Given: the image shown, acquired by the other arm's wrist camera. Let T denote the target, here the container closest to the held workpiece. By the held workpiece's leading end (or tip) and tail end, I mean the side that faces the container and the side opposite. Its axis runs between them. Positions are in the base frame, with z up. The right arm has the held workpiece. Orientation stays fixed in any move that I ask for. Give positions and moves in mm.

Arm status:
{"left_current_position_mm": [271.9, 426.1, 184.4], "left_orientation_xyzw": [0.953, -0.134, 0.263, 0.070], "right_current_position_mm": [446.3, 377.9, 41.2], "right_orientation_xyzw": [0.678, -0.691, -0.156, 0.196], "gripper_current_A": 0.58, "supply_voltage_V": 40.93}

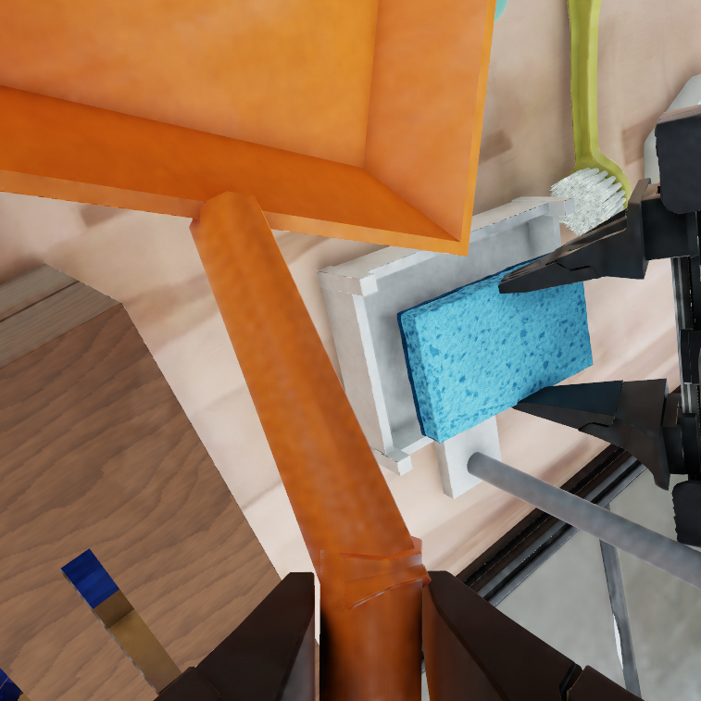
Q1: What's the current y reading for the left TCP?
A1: 426.1 mm
